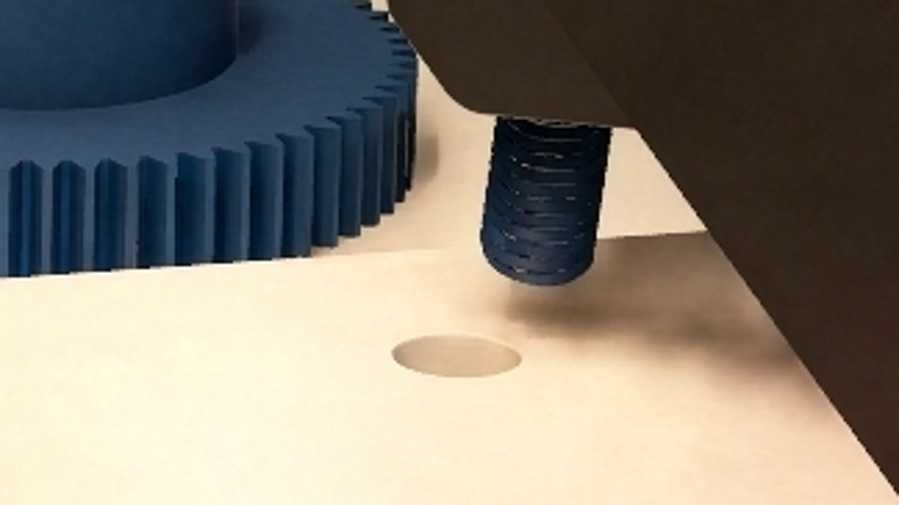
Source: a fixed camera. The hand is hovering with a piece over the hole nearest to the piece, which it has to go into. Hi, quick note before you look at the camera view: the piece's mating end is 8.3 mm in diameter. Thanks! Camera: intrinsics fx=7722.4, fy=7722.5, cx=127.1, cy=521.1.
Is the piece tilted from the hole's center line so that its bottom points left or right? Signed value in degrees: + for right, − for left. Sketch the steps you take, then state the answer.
Bottom at [536, 250]
10 mm back along its center line: [552, 136]
If it were straight, that would be at [541, 116]
The difference has a component of 11.1 px right
At about 14.24 px/mm, that's 11.1 / 14.24 = 0.8 mm
Its upper end leans asin(0.8 / 10) = 5° that way, so its bottom points left
So: -5

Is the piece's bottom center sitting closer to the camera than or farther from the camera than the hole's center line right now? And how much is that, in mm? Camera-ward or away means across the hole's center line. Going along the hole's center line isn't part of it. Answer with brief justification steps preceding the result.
Bottom at [536, 250], hole at [456, 354]
Gap along the axis ≈ 5.8 mm
Pushed straight in, it lands at [532, 327]
Its miss has a component of 29.8 px farther from the camera
Scale that way ≈ 4.75 px/mm
Offset = 29.8 / 4.75 = 6.3 mm
So: farther, 6.3 mm

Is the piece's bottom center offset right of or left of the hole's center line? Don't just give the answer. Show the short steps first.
Bottom at [536, 250], hole at [456, 354]
Gap along the axis ≈ 5.8 mm
Pushed straight in, it lands at [532, 327]
Its miss has a component of 74.7 px right
Scale that way ≈ 14.12 px/mm
Offset = 74.7 / 14.12 = 5.3 mm
So: right

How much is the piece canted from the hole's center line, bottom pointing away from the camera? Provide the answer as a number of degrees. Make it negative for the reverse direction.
18

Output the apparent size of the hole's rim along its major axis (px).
127 px

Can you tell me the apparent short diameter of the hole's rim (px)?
43 px

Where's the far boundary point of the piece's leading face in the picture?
[538, 215]

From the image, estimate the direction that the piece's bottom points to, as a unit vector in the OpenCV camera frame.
[-0.08, 0.78, 0.63]

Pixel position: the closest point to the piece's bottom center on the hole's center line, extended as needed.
[459, 276]

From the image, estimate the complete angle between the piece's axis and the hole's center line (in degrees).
18°
